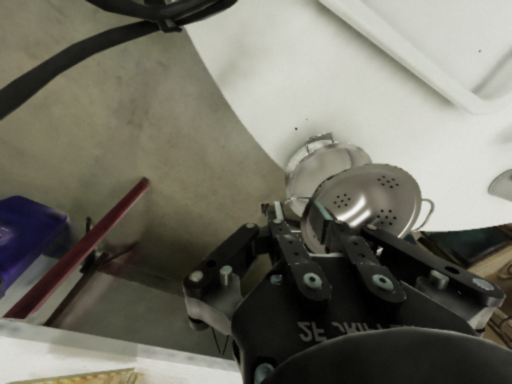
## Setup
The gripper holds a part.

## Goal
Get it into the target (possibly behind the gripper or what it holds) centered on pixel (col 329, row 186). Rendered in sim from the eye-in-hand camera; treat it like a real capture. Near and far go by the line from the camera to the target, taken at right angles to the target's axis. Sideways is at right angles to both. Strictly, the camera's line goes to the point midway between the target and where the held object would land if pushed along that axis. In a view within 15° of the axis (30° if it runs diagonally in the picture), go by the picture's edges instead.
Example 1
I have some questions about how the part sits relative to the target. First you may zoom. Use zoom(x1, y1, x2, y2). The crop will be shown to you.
zoom(260, 110, 410, 260)
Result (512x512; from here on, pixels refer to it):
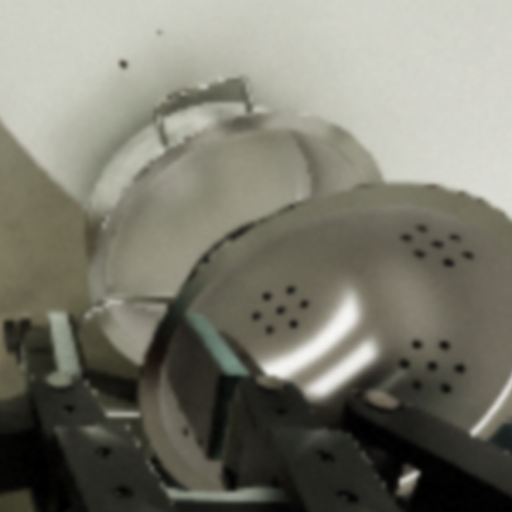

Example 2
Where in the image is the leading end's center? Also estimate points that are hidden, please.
(270, 299)

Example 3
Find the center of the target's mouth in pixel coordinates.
(237, 262)

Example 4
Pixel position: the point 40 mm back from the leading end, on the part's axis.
(339, 374)

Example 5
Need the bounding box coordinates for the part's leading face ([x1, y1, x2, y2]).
[179, 213, 363, 374]

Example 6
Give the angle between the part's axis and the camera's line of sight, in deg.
37°

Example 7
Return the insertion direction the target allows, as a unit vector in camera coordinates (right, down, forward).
[-0.08, -0.51, 0.86]

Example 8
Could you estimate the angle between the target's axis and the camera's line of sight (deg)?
39°

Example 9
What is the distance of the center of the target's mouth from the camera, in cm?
22.0 cm

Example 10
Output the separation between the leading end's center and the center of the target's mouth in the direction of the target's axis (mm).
18 mm

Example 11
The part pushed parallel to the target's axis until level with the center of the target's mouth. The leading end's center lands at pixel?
(243, 270)

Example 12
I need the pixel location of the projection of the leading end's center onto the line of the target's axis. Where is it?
(264, 291)

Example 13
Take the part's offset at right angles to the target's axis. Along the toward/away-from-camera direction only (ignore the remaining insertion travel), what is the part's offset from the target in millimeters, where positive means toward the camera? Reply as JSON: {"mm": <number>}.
{"mm": -4}

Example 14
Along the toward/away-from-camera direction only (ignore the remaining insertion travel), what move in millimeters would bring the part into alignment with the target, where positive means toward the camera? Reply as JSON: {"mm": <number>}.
{"mm": 4}
